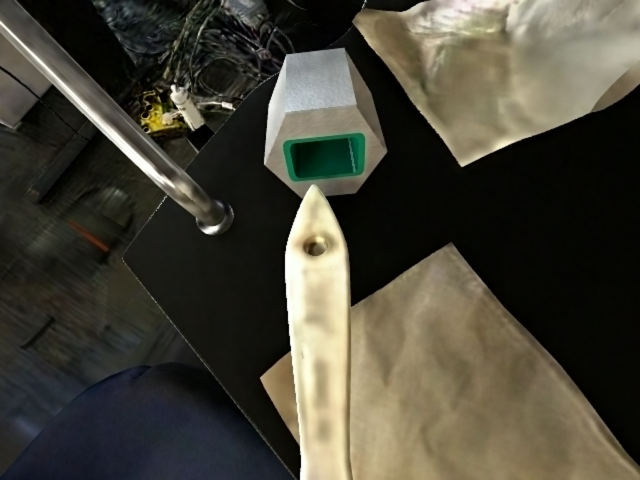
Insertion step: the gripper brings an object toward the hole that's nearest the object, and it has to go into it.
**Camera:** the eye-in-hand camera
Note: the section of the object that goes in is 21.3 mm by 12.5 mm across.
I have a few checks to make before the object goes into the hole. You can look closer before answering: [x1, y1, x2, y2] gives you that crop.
[210, 40, 510, 340]
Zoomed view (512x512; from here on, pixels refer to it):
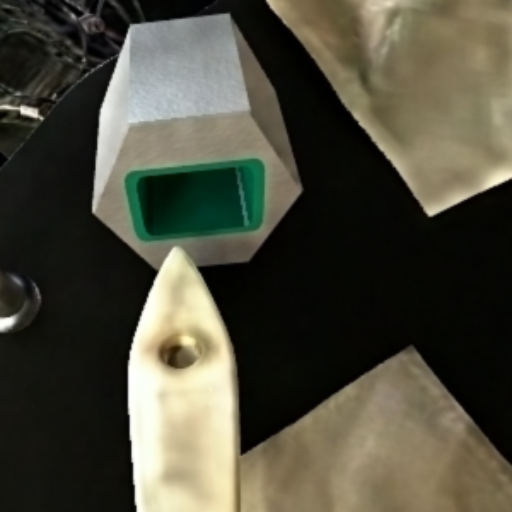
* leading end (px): (179, 262)
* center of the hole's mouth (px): (196, 203)
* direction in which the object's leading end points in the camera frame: [-0.05, -0.82, 0.57]
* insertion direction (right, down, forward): [-0.05, -0.81, 0.59]
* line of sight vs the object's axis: 47°
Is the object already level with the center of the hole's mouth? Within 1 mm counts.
no
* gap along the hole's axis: 0.0093 m
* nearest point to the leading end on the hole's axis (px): (199, 230)
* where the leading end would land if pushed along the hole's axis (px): (177, 235)
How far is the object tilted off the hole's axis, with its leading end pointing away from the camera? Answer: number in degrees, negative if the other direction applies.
-1
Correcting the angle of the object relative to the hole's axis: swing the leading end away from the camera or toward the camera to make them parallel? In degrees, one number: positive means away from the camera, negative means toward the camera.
1
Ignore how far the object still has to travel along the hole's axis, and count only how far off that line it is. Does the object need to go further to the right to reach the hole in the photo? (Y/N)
Y
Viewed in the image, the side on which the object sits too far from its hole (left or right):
Left
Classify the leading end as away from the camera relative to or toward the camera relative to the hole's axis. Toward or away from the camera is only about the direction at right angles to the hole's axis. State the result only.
away
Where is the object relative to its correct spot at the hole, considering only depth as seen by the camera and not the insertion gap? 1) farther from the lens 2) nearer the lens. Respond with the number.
1
